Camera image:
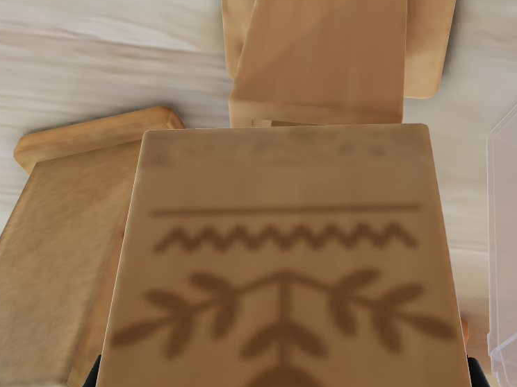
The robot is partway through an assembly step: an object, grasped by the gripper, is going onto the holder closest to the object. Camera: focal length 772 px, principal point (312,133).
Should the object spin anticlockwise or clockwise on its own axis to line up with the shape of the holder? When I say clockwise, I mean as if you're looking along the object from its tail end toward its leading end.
Clockwise
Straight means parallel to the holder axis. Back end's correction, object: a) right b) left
b
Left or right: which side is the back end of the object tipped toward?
Right
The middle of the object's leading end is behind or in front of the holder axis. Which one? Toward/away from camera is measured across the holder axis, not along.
In front
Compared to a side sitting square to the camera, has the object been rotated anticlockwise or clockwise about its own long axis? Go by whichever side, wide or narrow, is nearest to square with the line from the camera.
Anticlockwise
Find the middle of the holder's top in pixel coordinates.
(312,166)
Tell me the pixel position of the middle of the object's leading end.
(292,213)
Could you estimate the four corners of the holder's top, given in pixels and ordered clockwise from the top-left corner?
(226,98), (405,114), (388,224), (234,209)
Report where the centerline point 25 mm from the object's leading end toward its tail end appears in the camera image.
(292,350)
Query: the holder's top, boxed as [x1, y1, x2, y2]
[226, 98, 405, 224]
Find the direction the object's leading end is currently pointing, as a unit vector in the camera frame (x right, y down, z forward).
[-0.01, -0.72, 0.69]
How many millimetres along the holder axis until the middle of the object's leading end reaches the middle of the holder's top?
18.4 mm
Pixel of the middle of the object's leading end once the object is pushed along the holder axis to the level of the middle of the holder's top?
(305,135)
